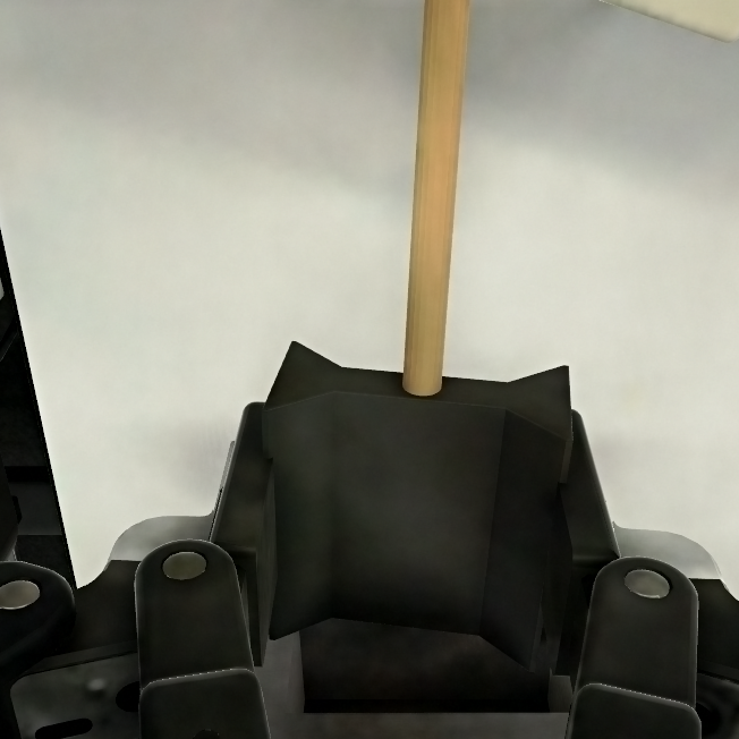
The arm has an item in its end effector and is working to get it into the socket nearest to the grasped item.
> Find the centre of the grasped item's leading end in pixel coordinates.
(406,613)
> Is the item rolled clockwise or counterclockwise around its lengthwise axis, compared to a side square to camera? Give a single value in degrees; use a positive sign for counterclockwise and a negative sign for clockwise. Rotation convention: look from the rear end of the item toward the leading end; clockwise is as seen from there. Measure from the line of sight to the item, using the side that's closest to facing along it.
-3.4
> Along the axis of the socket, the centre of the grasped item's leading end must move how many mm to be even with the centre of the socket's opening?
10 mm
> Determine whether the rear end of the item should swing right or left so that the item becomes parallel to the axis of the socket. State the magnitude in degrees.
3.2° left
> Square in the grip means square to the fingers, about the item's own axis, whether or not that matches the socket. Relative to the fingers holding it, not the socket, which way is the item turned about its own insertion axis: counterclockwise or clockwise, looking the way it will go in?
Clockwise
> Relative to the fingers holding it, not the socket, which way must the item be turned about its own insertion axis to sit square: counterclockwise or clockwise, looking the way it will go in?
Counterclockwise
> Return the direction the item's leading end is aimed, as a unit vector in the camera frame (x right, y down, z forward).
[-0.02, 0.84, 0.55]
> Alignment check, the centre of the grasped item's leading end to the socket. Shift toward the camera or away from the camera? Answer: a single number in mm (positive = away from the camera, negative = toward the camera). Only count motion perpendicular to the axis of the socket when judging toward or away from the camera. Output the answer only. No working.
0
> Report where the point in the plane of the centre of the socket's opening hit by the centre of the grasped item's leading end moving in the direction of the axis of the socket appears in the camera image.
(407,656)
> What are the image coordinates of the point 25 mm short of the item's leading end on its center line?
(414,492)
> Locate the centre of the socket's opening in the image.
(428,656)
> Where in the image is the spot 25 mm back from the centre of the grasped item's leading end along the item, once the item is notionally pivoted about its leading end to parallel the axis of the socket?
(405,489)
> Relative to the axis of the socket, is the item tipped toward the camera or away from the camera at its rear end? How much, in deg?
1.2° toward
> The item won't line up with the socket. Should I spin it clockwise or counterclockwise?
Spin it 6.8° counterclockwise.
